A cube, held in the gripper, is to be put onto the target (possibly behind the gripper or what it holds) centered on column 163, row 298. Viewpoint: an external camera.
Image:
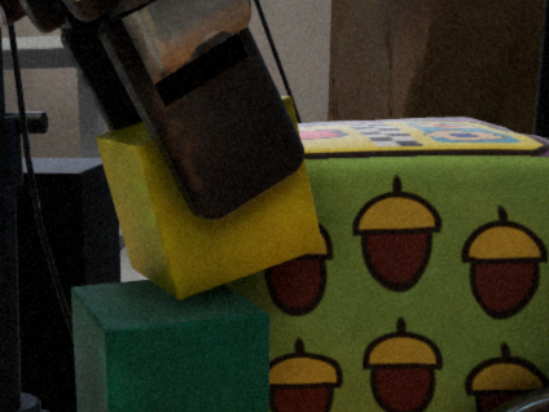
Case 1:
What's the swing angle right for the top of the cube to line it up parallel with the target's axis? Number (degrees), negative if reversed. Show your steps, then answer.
Bottom at (221, 258)
10 mm back along its center line: (209, 210)
If it were straight, that would be at (221, 208)
The difference has a component of 11.7 px left
At about 5.19 px/mm, that's 11.7 / 5.19 = 2.3 mm
Its top leans asin(2.3 / 10) = 13° that way, so its bottom points right
So: +13
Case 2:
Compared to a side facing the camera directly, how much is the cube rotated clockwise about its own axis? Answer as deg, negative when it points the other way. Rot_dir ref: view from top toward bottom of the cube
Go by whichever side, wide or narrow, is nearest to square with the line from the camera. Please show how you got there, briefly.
Across its bottom, its midline runs from (152, 282) to (287, 234)
Square to the camera, that would run from (148, 275) to (295, 240)
So it's rolled about 19° counterclockwise
So: -19
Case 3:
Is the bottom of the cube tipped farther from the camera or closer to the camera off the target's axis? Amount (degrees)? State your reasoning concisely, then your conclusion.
If it were straight, the cube would be seen about 76° from end-on
It's seen about 73° from end-on
Its top leans 76 - 73 = 3° closer to the camera, so its bottom points farther from the camera
So: farther, 3 degrees
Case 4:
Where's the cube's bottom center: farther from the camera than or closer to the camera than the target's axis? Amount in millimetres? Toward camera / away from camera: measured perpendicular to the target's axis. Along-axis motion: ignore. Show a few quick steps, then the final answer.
Bottom at (221, 258), target at (163, 298)
Gap along the axis ≈ 3.8 mm
Pushed straight on, it lands at (221, 276)
Its miss has a component of 21.4 px farther from the camera
Scale that way ≈ 1.43 px/mm
Offset = 21.4 / 1.43 = 15.0 mm
So: farther, 15.0 mm
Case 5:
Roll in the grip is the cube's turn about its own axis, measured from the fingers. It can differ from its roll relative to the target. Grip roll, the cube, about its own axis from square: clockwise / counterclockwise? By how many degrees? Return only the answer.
counterclockwise, 2 degrees
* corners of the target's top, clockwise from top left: (69, 286), (210, 272), (272, 313), (105, 332)
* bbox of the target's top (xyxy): [69, 272, 272, 332]
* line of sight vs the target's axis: 73 degrees
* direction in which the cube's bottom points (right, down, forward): [0.26, 0.92, 0.29]
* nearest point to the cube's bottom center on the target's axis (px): (163, 278)
